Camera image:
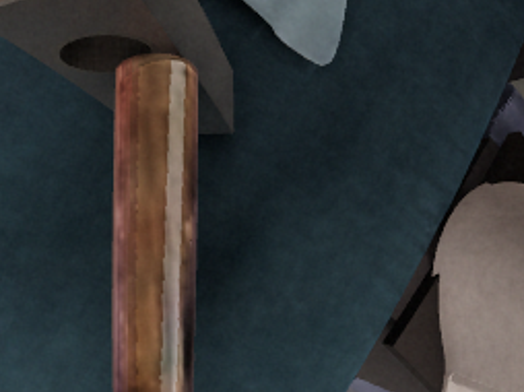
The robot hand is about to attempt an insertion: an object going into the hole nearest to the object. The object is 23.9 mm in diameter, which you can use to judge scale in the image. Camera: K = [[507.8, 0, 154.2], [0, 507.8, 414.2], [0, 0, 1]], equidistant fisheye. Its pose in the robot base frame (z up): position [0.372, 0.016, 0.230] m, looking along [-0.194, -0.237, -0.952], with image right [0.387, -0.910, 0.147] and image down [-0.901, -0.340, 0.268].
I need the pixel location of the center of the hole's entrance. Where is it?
(106, 54)

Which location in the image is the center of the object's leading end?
(156, 66)

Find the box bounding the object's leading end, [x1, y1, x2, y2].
[116, 50, 196, 80]

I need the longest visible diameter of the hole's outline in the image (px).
93 px

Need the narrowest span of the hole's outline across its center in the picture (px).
36 px

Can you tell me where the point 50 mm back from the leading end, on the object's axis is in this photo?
(154, 226)

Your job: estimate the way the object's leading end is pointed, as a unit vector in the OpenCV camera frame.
[0.01, -0.96, -0.27]

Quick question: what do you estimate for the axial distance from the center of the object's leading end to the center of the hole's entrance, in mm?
0 mm

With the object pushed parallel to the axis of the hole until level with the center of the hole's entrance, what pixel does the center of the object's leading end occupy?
(156, 65)

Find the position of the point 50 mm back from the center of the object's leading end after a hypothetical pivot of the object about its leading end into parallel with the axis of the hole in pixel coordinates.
(155, 226)

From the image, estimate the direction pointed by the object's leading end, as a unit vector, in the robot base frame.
[0.92, 0.38, 0.00]

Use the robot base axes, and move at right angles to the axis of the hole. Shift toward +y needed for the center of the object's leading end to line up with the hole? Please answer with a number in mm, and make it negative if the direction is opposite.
14

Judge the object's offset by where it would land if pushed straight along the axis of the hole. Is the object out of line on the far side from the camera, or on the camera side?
On the far side from the camera, 8 mm.

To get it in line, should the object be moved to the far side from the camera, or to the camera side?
To the camera side, 8 mm.

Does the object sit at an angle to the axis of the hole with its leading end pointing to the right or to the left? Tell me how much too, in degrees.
Right, 0.3°

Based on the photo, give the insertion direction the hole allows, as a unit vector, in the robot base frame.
[0.92, 0.39, 0.00]
